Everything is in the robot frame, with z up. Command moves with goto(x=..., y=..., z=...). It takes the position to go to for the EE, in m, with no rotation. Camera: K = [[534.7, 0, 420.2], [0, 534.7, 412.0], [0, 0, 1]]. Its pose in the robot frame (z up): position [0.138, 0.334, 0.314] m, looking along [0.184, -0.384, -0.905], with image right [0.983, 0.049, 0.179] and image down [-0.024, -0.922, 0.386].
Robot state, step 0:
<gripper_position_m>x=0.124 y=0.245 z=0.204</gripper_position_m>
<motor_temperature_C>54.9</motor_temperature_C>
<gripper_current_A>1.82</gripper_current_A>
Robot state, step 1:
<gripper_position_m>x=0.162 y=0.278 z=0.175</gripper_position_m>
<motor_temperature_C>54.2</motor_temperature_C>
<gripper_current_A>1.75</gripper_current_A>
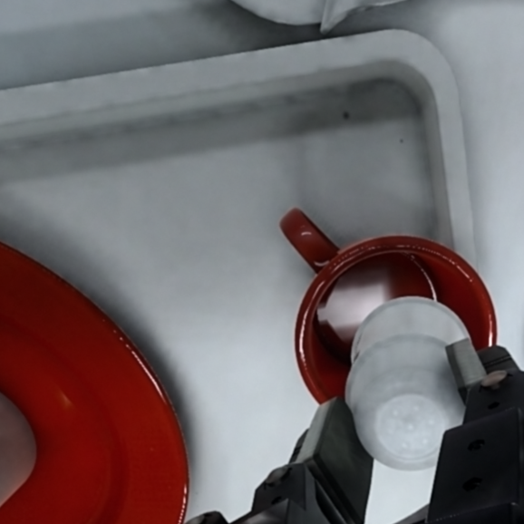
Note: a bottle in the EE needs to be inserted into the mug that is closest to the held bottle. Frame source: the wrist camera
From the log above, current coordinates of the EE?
x=0.162 y=0.278 z=0.175
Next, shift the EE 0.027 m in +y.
goto(x=0.162, y=0.305, z=0.175)
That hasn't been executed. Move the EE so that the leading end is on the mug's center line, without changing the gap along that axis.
goto(x=0.163, y=0.273, z=0.175)
